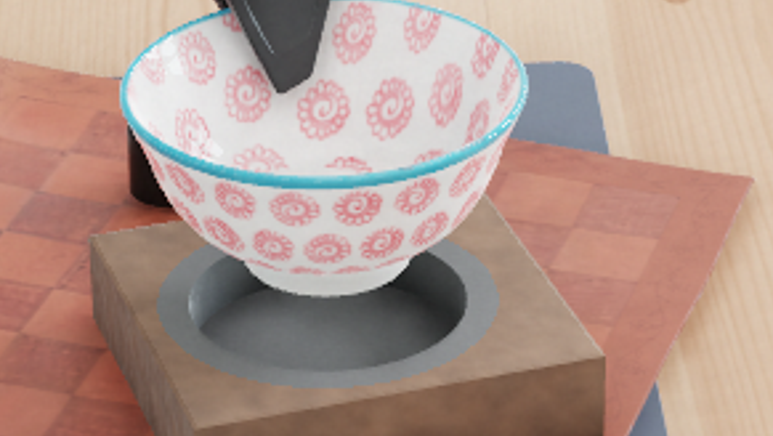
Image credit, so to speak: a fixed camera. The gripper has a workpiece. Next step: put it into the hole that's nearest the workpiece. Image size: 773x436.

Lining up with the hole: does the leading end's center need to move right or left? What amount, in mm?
left, 0.3 mm
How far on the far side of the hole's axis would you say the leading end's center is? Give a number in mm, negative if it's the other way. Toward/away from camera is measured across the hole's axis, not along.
-1.4
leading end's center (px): (327, 256)
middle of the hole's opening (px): (327, 299)
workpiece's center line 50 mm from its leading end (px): (323, 108)
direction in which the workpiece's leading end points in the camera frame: [0.03, 0.87, 0.50]
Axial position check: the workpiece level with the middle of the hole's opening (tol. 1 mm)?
no
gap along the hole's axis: 15.9 mm
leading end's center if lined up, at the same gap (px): (326, 253)
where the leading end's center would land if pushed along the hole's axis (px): (328, 302)
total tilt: 0 deg
